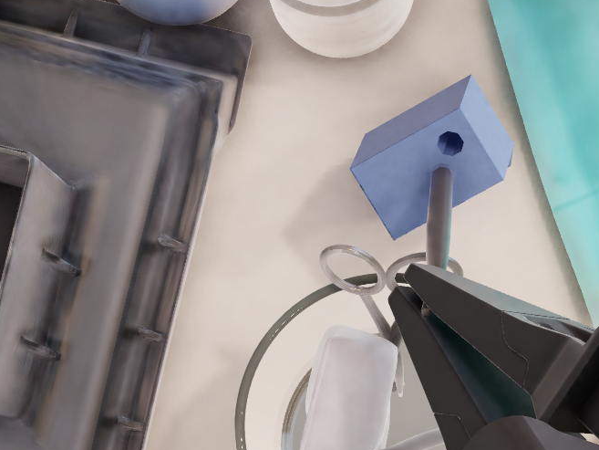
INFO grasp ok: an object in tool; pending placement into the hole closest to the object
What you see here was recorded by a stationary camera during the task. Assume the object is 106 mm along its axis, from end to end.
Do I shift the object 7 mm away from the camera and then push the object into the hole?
Not yet. That move goes the wrong way. Tilt the object's rear end 4° left, pivoting on its leading end. Move the object 7 mm toward the camera. Then slide it straight in.

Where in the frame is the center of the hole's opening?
(450, 143)

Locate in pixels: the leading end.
(442, 172)

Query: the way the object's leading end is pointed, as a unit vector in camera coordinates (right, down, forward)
[0.08, -0.33, 0.94]

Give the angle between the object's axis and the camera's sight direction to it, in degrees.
18

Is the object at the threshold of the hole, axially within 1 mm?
no

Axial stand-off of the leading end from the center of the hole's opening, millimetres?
4 mm

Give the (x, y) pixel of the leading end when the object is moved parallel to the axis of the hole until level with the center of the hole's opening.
(443, 168)

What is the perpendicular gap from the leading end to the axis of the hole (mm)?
7
